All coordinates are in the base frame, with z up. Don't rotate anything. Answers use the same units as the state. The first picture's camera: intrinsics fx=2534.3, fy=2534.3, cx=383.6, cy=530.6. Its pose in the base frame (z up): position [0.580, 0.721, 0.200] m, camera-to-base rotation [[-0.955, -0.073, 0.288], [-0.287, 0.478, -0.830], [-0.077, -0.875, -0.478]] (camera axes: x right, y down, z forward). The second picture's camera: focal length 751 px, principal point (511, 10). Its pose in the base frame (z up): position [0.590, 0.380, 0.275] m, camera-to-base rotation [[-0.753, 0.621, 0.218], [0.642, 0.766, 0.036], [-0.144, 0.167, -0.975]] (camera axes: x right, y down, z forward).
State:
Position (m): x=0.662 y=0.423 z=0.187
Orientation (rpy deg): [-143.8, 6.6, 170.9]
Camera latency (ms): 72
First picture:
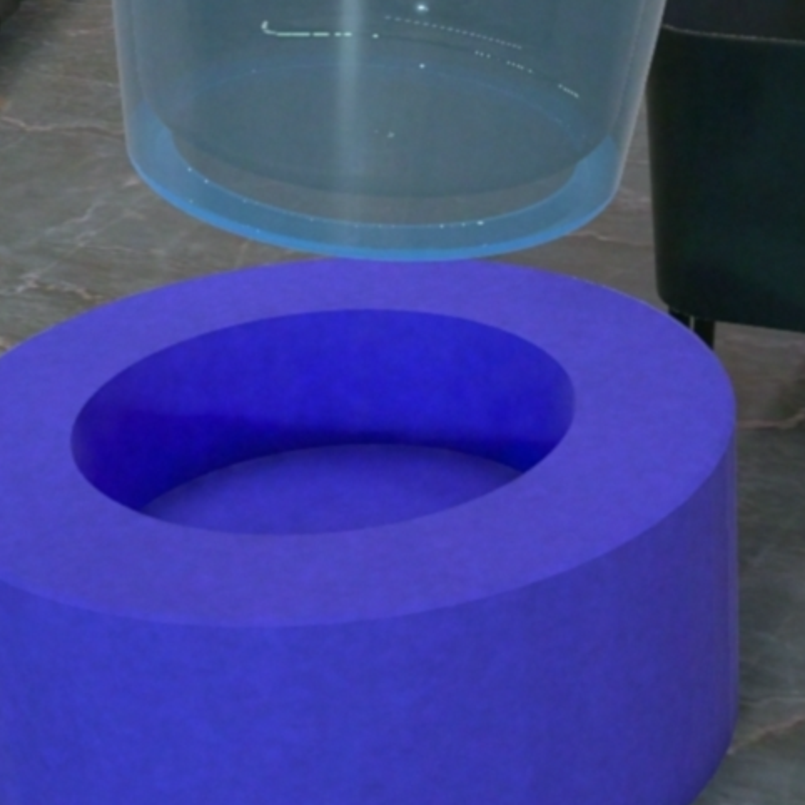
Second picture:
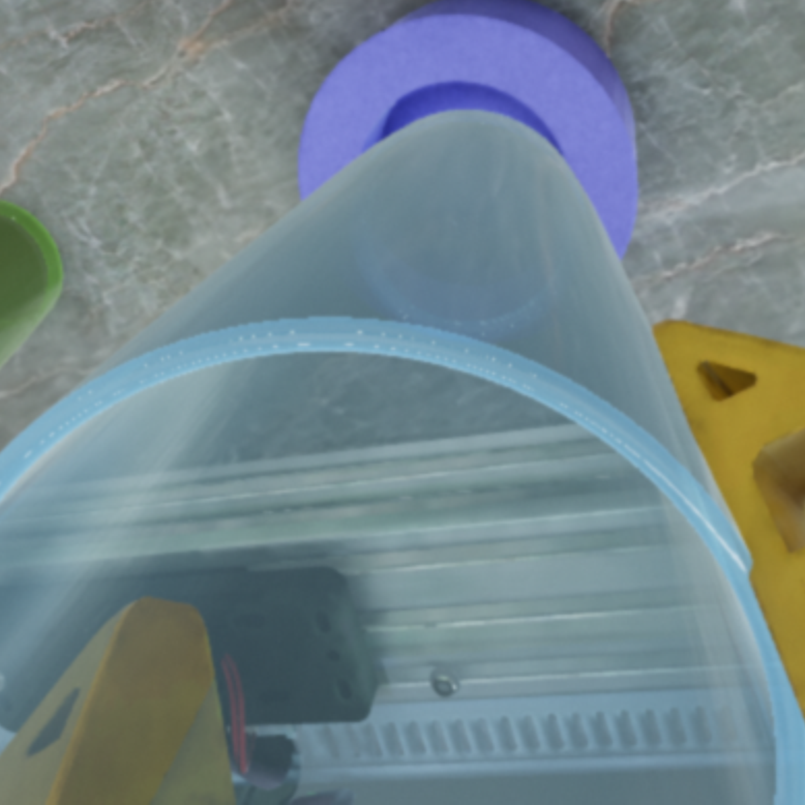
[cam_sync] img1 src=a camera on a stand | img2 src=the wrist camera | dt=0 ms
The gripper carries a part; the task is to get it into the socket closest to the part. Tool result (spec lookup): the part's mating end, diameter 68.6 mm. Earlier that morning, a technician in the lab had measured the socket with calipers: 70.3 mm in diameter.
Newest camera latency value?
72 ms
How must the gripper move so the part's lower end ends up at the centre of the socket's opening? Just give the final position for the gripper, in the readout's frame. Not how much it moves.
x=0.673 y=0.421 z=0.149
